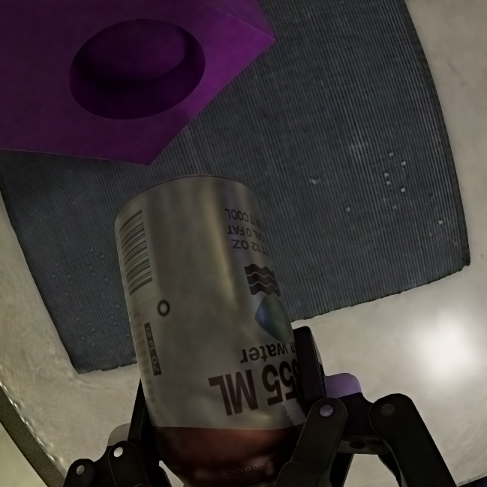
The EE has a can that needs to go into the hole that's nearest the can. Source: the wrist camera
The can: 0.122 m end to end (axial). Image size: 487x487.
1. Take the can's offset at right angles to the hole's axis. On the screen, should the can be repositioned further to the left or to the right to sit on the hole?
It should be repositioned further to the left.
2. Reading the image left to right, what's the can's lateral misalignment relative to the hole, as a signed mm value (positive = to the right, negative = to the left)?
+11.5 mm
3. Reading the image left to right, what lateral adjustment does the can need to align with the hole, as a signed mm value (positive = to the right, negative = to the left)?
-11.5 mm
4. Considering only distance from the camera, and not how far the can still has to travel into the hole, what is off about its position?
It is too far from the camera
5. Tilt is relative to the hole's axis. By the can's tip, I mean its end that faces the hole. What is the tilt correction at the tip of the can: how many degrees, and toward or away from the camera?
4° toward the camera
